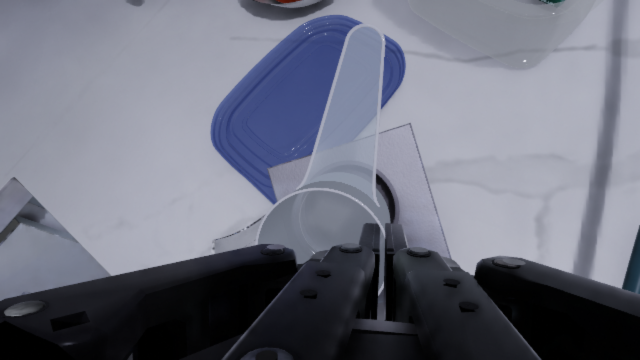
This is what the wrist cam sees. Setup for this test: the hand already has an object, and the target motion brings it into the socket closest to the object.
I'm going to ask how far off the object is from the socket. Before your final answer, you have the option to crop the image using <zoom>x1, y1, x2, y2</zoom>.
<zoom>260, 120, 440, 300</zoom>
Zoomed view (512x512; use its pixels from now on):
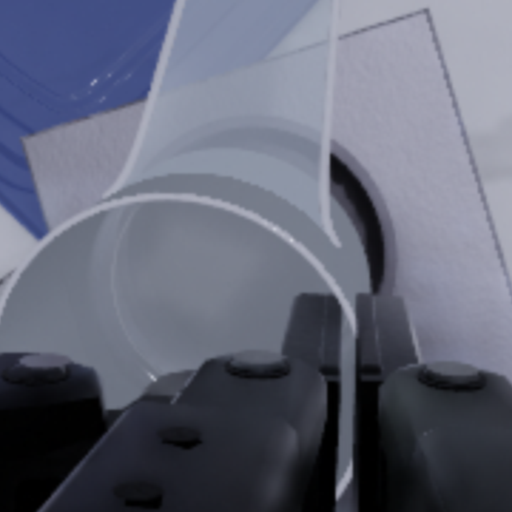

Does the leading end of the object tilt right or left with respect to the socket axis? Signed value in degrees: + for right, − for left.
-0.2

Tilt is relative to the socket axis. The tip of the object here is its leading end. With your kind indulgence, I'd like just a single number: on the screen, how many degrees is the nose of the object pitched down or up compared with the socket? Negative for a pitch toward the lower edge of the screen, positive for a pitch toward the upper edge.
+5.7°

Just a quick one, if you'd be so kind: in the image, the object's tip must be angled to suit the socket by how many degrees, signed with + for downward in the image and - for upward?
+5.7°

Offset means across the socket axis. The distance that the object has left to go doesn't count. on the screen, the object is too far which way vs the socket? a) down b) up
a

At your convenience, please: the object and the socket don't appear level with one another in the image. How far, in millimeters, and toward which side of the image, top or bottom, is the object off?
Toward the bottom, 2 mm

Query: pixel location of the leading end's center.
(228, 284)

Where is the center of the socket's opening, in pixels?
(253, 256)

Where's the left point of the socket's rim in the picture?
(127, 252)

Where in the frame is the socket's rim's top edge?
(253, 126)

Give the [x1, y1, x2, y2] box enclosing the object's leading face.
[95, 148, 368, 415]

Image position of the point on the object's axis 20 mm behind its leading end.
(208, 320)

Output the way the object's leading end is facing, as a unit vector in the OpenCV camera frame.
[0.19, -0.16, 0.97]

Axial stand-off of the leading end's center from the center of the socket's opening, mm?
Unclear when looking along the axis: probably 15 to 36 mm. A side view would settle it.

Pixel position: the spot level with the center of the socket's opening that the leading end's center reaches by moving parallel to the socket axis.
(246, 264)
